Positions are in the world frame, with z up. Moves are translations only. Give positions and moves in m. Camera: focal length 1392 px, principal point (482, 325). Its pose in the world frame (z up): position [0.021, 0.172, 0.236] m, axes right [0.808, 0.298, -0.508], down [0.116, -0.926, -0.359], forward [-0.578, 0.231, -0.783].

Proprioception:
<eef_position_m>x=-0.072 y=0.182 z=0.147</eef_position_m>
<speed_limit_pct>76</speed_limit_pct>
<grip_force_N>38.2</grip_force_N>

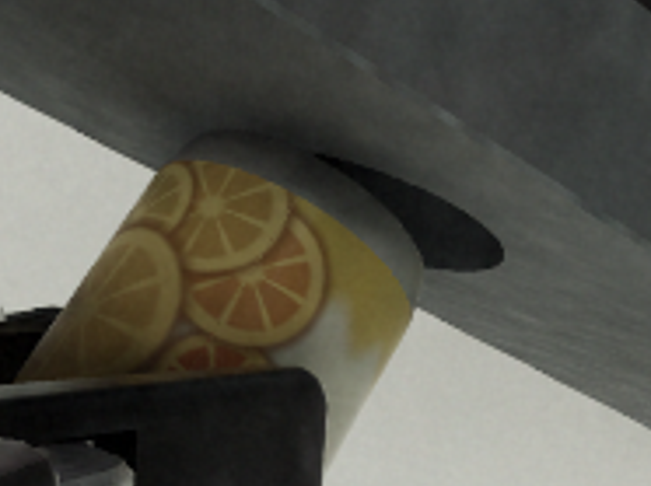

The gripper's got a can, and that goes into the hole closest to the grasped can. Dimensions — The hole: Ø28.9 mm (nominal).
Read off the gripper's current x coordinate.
-0.072 m
